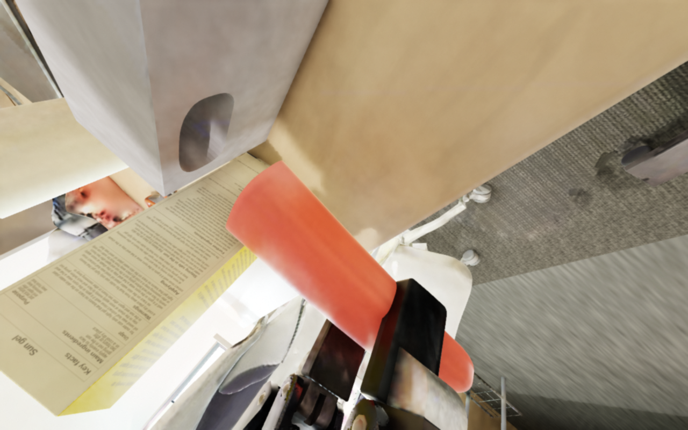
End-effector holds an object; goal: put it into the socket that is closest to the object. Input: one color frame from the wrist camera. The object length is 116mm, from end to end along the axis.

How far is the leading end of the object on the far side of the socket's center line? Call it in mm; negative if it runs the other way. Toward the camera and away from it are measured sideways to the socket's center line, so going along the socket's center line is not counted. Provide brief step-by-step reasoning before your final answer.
Leading end at [251, 198], socket at [205, 137]
Gap along the axis ≈ 30.3 mm
Pushed straight in, it lands at [186, 137]
Its miss has a component of 12.4 px toward the camera
Scale that way ≈ 1.45 px/mm
Offset = 12.4 / 1.45 = 8.6 mm
So: -8.6
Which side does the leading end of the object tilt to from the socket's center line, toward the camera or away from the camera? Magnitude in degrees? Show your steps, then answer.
If it were straight, the object would be seen about 80° from end-on
It's seen about 80° from end-on
Its rear end leans 80 - 80 = 0°
So: 0 degrees
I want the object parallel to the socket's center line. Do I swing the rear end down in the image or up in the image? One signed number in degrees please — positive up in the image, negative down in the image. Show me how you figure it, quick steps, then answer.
Leading end at [251, 198]
50 mm back along its center line: [344, 285]
If it were straight, that would be at [343, 285]
The difference has a component of 0.5 px up in the image
At about 2.51 px/mm, that's 0.5 / 2.51 = 0.2 mm
Its rear end leans asin(0.2 / 50) = 0° that way
So: 0
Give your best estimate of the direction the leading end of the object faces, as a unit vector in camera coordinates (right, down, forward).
[-0.70, -0.70, -0.15]
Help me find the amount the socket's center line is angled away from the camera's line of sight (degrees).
64 degrees
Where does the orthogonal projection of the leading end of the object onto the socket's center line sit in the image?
[262, 192]
